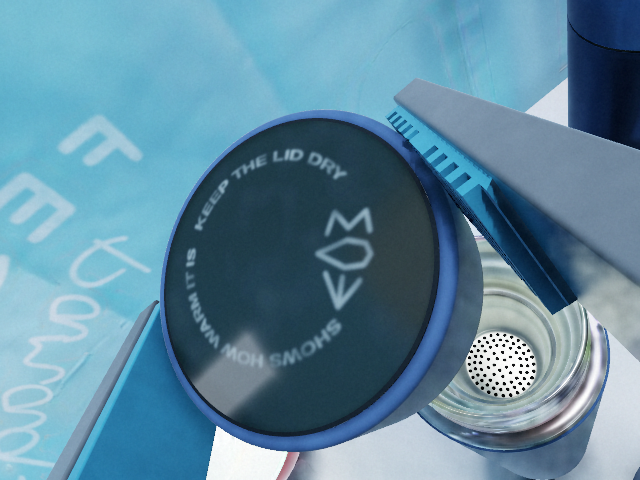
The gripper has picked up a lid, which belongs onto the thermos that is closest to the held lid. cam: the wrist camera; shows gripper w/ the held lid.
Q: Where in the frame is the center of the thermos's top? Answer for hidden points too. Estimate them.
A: (477, 318)
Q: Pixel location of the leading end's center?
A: (343, 286)
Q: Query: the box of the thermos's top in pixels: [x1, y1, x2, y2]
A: [386, 234, 588, 419]
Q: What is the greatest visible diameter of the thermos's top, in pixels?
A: 202 px
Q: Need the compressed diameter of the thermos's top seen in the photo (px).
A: 184 px
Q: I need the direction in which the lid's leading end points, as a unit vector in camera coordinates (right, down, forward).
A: [0.47, 0.23, 0.85]
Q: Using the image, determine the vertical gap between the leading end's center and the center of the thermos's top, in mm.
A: 33.9 mm
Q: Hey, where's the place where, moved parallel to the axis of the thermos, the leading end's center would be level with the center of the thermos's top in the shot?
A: (388, 329)
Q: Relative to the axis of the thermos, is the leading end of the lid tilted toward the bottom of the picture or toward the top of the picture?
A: up
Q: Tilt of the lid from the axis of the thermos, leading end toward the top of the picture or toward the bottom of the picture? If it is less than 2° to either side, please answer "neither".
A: up
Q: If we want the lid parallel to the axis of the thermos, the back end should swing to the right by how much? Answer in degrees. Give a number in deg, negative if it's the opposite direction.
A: 2.9
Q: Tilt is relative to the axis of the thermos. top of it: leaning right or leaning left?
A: left
